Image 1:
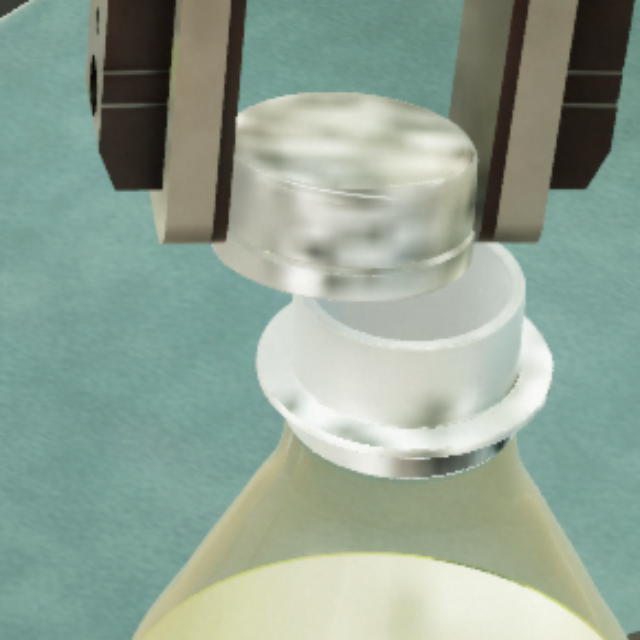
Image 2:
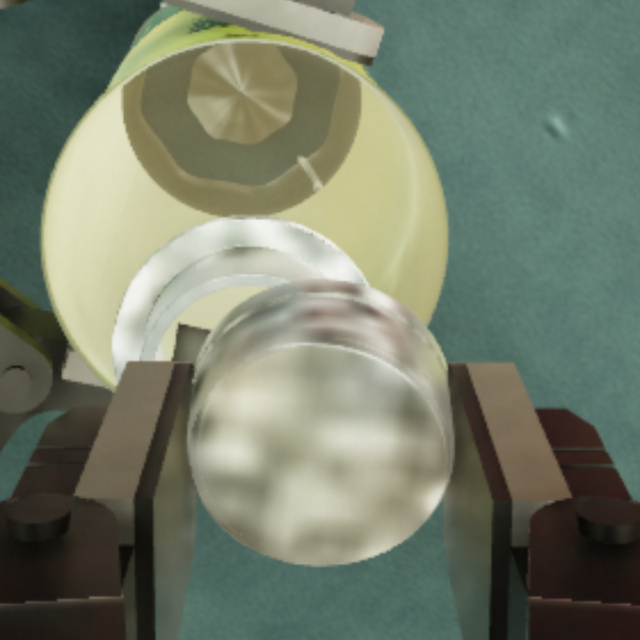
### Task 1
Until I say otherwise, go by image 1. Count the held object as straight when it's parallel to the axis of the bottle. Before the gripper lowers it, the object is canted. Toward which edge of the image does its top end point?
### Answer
Right
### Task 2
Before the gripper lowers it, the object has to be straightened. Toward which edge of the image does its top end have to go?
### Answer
Left
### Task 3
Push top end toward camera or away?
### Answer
toward
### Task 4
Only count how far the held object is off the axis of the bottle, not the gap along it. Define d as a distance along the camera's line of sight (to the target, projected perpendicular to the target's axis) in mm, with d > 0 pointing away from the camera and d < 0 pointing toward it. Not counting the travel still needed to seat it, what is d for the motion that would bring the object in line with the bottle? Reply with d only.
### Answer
1.3
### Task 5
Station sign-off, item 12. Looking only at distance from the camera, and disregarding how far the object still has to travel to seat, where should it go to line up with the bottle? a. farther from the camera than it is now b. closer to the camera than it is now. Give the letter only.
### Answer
a
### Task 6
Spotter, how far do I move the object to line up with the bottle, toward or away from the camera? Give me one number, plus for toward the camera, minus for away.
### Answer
-1.3 mm
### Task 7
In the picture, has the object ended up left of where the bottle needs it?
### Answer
Yes
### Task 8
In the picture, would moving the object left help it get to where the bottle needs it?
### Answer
No
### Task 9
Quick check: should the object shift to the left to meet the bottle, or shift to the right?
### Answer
It should shift to the right.
